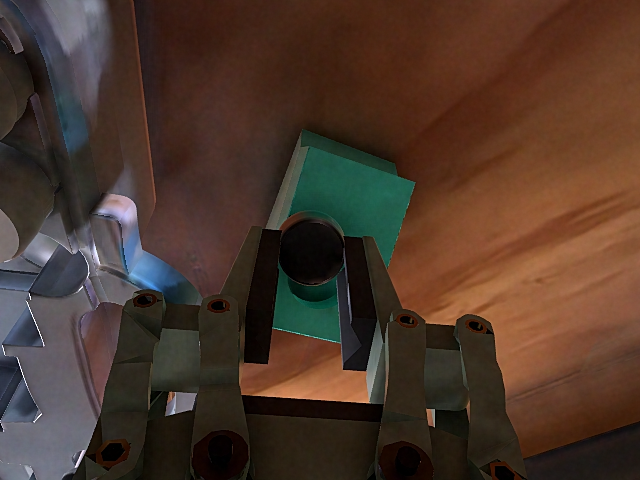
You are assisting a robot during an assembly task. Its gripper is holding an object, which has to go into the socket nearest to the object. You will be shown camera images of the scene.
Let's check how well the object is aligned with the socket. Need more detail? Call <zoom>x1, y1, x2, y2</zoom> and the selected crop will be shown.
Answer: <zoom>120, 120, 400, 400</zoom>
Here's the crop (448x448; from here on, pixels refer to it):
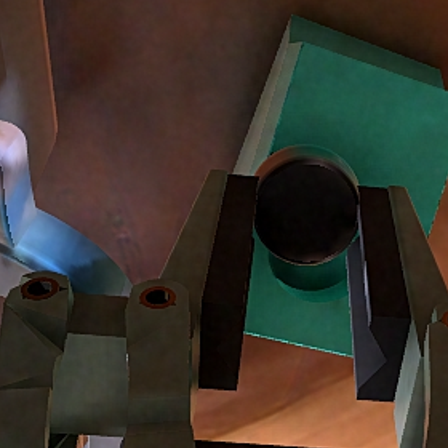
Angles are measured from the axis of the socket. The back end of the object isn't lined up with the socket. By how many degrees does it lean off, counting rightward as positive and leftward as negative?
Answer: -11°
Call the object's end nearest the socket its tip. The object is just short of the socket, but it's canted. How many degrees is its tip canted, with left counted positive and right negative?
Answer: -11°
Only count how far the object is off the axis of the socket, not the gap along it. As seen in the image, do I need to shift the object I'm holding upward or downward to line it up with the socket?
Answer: downward
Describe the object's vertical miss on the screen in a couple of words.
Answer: Too far up
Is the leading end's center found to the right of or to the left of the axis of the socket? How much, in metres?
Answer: Left, 0.0091 m
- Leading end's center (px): [304, 199]
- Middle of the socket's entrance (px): [323, 248]
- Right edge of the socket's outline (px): [376, 245]
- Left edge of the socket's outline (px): [267, 252]
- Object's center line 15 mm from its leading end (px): [306, 209]
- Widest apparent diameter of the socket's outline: 112 px
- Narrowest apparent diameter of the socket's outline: 105 px
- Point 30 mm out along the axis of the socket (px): [352, 277]
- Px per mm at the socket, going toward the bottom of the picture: 3.4
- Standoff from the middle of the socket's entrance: 0.0171 m
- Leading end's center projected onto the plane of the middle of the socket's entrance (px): [291, 189]
